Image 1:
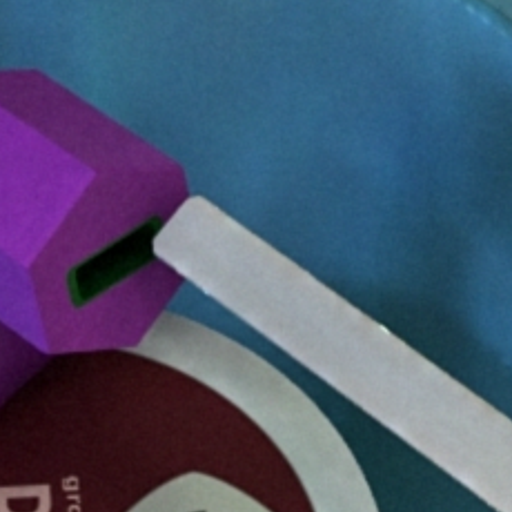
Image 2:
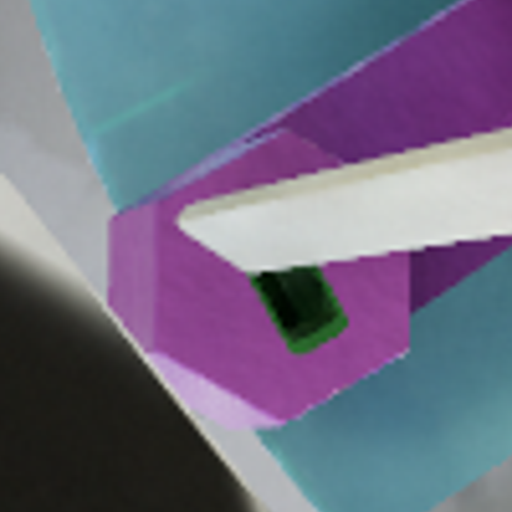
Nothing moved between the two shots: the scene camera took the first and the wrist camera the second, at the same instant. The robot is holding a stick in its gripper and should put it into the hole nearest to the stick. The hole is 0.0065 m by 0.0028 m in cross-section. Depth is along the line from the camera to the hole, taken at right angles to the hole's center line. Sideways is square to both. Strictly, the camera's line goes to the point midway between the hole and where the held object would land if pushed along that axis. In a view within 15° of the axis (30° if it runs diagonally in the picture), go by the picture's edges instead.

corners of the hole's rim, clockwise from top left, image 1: x=73, y=270, x=152, y=220, x=159, y=253, x=81, y=302
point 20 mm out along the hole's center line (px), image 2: x=365, y=258
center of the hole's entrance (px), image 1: x=116, y=261
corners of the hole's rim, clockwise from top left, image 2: x=230, y=234, x=278, y=206, x=340, y=317, x=293, y=345
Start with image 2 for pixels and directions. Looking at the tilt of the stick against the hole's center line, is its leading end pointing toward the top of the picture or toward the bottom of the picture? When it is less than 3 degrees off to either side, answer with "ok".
ok
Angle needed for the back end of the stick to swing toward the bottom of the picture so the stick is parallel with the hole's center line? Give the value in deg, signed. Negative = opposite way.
-1
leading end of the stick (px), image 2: x=219, y=239
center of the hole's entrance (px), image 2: x=285, y=275
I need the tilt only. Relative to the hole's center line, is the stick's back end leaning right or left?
right
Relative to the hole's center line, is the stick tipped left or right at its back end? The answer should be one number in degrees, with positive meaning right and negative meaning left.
+2
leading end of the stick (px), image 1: x=175, y=223
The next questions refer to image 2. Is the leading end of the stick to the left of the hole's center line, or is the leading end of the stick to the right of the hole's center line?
left
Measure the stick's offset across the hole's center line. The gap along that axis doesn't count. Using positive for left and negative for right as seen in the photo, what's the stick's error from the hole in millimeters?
+3.9 mm
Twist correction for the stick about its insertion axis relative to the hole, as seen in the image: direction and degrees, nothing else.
clockwise 27°
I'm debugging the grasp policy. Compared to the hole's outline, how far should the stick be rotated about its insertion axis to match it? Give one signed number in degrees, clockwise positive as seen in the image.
27°
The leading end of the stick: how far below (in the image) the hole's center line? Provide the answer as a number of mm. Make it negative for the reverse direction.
-1.7
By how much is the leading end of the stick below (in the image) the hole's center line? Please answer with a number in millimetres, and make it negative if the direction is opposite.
-1.7
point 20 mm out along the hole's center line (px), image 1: x=309, y=396
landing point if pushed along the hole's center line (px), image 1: x=151, y=206
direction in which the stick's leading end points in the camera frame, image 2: [-0.38, 0.14, 0.92]
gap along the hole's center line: 2.6 mm
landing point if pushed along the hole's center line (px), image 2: x=210, y=242
